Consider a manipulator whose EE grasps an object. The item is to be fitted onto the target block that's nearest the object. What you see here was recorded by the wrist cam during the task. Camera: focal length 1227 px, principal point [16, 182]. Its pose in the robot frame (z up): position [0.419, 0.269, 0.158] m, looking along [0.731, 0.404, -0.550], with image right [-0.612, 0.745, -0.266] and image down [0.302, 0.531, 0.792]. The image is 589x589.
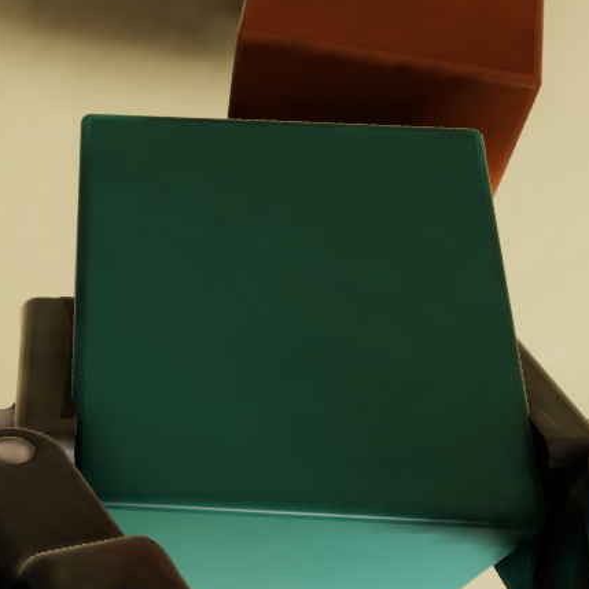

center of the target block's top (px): [362, 150]
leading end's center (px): [253, 210]
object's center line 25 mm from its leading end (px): [260, 375]
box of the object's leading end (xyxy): [73, 108, 487, 291]
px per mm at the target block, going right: 7.3
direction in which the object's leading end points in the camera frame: [0.06, -0.87, 0.50]
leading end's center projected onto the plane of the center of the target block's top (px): [265, 152]
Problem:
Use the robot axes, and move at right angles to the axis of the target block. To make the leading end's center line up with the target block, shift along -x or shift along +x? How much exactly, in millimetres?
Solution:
-x, 12.4 mm
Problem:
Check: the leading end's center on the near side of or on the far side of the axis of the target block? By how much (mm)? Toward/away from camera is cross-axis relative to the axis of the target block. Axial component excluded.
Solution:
far side, 4.0 mm
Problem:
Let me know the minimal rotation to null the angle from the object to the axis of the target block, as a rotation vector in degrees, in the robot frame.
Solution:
[12, 4, 0]
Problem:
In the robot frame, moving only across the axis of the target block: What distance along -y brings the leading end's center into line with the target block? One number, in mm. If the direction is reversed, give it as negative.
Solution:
-6.8
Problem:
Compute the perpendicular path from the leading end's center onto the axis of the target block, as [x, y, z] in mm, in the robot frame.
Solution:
[-12.4, 6.8, 0.0]
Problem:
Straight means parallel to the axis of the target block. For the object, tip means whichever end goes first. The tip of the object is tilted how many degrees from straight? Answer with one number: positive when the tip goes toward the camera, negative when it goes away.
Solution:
+6°
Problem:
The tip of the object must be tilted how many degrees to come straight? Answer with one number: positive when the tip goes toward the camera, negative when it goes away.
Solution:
-6°
